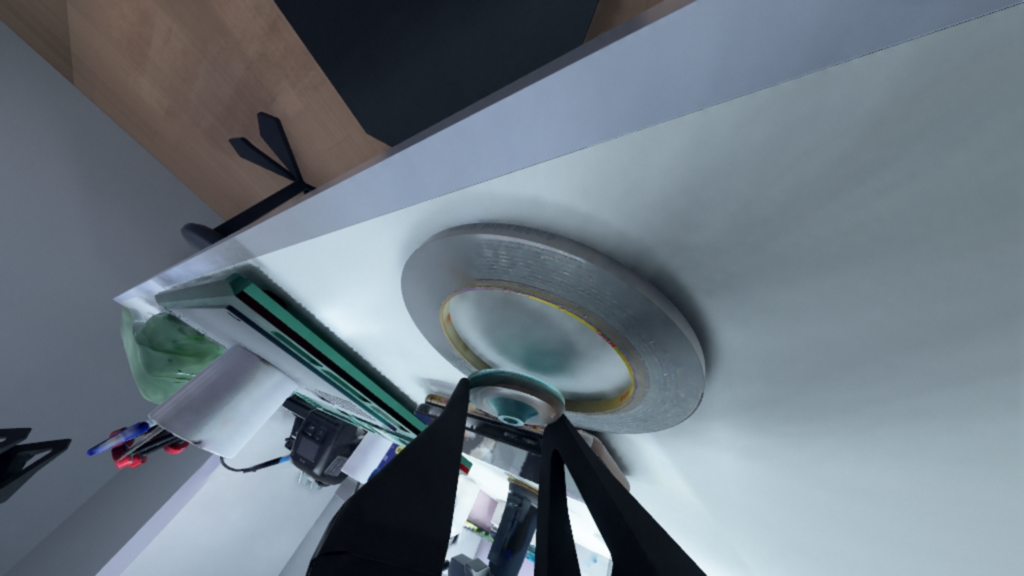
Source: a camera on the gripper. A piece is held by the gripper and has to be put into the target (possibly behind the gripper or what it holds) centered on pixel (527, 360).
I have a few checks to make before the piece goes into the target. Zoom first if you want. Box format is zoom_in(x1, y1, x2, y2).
zoom_in(390, 210, 700, 520)
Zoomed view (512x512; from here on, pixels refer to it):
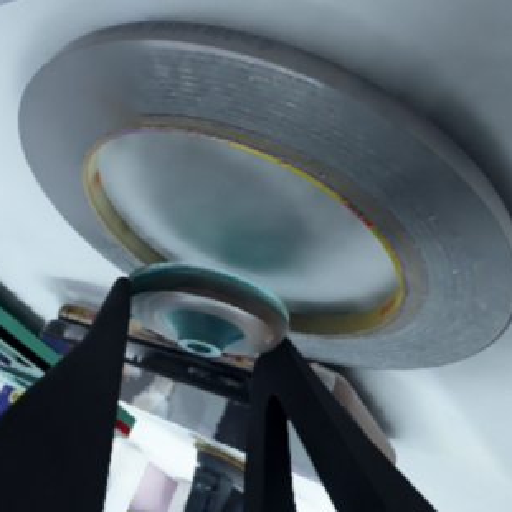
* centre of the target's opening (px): (227, 248)
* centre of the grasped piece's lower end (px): (207, 295)
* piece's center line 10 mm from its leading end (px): (199, 333)
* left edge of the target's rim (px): (85, 180)
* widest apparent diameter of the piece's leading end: 157 px
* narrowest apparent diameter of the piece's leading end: 59 px
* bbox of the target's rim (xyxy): [85, 132, 398, 335]
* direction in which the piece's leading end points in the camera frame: [0.23, -0.75, 0.62]
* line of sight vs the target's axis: 64°
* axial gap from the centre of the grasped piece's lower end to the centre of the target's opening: 6 mm
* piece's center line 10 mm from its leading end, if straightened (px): (192, 330)
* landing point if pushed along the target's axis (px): (216, 275)
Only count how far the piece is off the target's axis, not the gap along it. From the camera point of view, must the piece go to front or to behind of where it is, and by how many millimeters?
To front, 18 mm
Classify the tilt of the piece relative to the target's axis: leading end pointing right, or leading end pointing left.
left
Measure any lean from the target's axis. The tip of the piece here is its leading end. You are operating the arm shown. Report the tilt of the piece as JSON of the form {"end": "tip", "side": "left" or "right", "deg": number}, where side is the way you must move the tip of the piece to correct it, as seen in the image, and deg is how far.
{"end": "tip", "side": "right", "deg": 11}
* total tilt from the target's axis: 11°
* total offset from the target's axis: 18 mm
